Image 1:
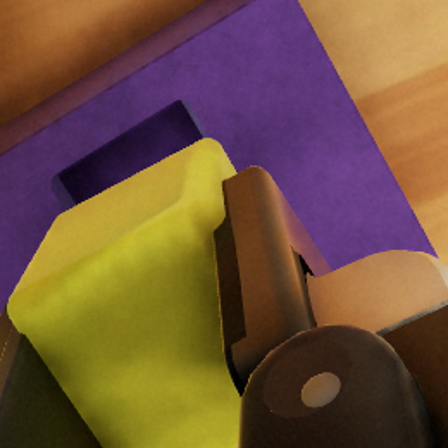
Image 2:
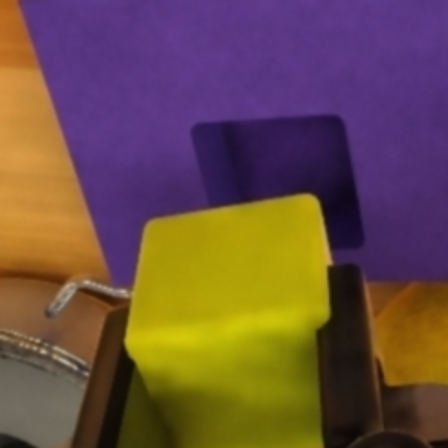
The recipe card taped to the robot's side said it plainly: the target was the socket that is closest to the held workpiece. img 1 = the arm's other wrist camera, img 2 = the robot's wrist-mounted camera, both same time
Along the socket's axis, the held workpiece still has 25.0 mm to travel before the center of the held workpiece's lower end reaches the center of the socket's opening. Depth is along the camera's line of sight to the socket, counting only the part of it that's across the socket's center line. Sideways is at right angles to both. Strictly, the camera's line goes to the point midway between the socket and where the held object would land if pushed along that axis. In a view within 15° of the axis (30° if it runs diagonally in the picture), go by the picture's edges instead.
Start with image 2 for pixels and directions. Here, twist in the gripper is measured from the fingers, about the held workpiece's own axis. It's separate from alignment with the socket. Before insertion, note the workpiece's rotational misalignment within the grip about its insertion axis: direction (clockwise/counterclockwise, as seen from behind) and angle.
Clockwise, 2°
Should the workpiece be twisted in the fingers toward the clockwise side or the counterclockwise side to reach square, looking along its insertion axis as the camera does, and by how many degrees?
the counterclockwise side, 2 degrees
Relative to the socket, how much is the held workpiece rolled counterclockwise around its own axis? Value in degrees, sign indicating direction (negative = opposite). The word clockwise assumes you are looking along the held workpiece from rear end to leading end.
0
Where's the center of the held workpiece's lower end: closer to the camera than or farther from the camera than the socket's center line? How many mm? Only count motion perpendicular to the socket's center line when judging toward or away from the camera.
farther, 0.4 mm
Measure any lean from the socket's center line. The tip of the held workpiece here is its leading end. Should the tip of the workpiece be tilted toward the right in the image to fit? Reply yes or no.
yes
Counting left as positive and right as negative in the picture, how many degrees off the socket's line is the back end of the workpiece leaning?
-13°
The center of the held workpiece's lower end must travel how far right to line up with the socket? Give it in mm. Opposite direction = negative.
-0.2
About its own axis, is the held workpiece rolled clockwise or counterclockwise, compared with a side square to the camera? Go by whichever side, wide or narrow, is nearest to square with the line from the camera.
counterclockwise
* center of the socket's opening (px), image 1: (156, 203)
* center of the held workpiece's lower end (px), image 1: (178, 252)
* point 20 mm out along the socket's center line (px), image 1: (174, 243)
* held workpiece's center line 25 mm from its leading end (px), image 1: (166, 340)
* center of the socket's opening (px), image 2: (278, 187)
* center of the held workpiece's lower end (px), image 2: (247, 268)
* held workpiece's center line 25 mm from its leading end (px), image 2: (245, 378)
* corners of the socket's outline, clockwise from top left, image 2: (187, 123), (342, 113), (366, 248), (221, 252)
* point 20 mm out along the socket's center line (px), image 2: (253, 248)
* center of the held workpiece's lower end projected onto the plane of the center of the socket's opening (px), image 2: (278, 189)
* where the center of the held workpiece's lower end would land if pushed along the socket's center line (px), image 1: (155, 201)
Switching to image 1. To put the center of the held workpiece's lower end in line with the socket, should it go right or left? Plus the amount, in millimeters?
right, 0.1 mm
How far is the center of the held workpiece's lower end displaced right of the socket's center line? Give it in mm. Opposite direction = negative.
-0.1
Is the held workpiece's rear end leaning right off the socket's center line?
no
